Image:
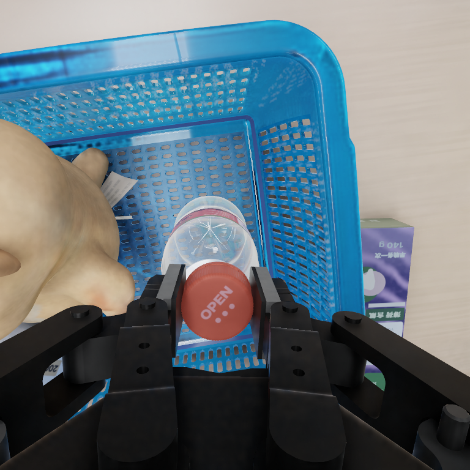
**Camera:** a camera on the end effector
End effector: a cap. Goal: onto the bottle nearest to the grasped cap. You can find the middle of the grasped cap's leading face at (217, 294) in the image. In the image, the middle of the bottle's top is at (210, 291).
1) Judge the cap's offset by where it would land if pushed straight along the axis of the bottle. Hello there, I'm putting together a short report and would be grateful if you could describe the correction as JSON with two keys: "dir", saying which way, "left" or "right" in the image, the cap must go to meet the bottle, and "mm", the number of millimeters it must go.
{"dir": "left", "mm": 2.9}

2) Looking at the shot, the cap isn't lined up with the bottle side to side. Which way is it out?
Right

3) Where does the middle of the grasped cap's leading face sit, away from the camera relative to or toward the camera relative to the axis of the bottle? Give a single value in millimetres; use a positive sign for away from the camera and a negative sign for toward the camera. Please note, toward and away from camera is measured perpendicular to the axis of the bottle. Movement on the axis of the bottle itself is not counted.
-7.5

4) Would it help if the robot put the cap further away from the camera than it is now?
Yes

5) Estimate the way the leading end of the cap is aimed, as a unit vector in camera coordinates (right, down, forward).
[-0.05, -0.21, 0.98]

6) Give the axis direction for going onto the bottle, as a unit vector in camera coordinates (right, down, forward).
[-0.07, -0.23, 0.97]

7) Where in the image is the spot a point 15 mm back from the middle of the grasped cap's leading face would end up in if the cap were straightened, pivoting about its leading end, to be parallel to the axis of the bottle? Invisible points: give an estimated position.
(218, 309)

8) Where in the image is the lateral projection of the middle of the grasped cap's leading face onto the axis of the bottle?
(210, 311)

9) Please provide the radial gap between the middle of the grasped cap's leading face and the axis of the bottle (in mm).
8.1 mm
